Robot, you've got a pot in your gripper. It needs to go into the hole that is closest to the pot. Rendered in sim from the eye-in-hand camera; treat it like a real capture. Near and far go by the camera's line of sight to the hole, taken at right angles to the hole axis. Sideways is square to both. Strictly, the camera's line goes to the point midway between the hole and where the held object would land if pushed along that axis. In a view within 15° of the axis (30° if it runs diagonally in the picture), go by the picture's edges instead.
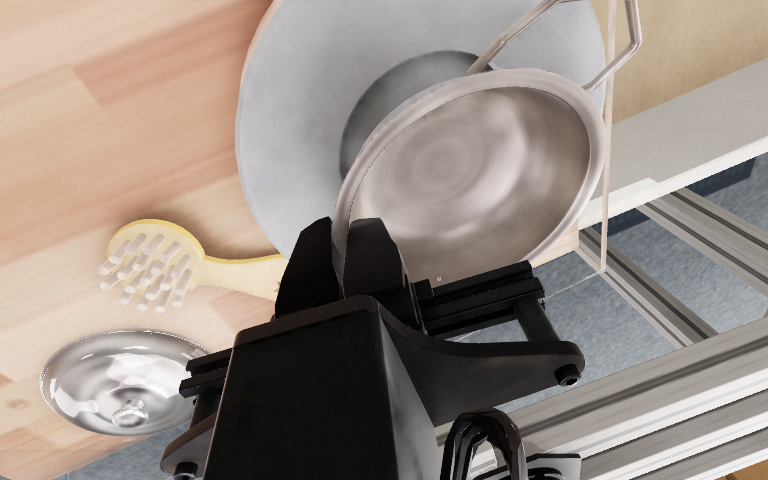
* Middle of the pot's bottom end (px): (440, 164)
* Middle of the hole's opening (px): (435, 157)
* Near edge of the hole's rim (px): (371, 84)
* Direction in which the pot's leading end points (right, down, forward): [-0.27, -0.68, 0.68]
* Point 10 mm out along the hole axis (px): (445, 167)
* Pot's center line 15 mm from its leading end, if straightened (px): (456, 182)
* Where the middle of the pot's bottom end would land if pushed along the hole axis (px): (435, 158)
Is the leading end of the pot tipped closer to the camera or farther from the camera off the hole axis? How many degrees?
8° closer
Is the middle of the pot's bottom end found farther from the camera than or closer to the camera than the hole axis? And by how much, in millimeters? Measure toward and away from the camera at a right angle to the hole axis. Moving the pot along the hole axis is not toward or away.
0.3 mm farther
